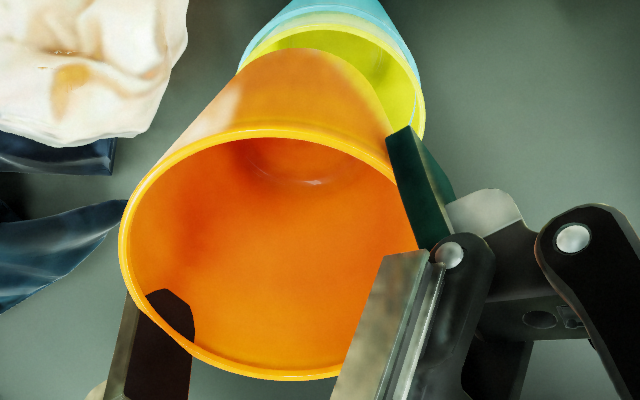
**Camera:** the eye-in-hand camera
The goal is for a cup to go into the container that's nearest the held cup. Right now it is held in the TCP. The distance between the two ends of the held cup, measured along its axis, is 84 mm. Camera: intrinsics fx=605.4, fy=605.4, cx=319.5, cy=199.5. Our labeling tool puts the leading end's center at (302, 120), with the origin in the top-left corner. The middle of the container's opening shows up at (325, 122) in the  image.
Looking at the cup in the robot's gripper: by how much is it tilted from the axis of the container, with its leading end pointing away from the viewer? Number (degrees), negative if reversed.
1
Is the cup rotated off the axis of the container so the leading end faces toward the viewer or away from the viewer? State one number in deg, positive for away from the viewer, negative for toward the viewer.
1
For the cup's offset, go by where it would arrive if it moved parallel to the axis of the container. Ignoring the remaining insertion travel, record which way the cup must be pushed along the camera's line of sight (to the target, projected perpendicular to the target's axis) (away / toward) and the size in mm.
Away, 8.9 mm
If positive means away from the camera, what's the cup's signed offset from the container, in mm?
-8.9 mm
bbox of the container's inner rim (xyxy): [232, 30, 419, 199]
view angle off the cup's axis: 26°
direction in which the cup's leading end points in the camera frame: [0.04, -0.55, 0.84]
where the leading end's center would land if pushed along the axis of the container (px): (306, 98)
